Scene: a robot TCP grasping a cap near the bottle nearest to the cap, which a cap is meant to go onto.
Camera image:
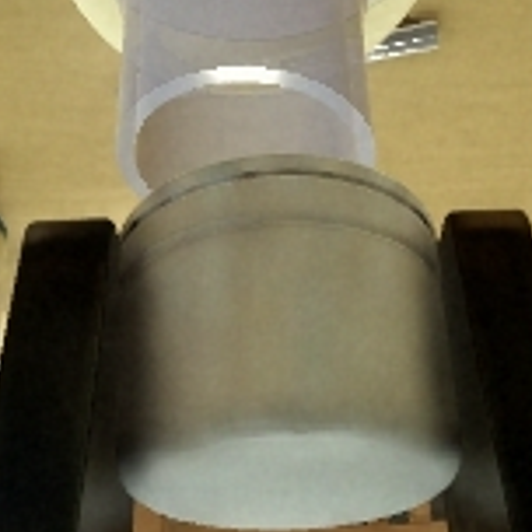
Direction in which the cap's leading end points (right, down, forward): [-0.04, -0.84, 0.53]
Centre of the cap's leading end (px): (276, 251)
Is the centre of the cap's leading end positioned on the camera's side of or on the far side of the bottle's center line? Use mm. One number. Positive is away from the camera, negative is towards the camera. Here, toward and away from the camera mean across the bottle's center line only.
7.2
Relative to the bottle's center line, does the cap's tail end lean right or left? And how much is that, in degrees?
Right, 1°
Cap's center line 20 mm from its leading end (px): (283, 444)
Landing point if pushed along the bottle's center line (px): (275, 208)
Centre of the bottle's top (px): (248, 163)
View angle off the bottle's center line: 50°
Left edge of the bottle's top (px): (116, 164)
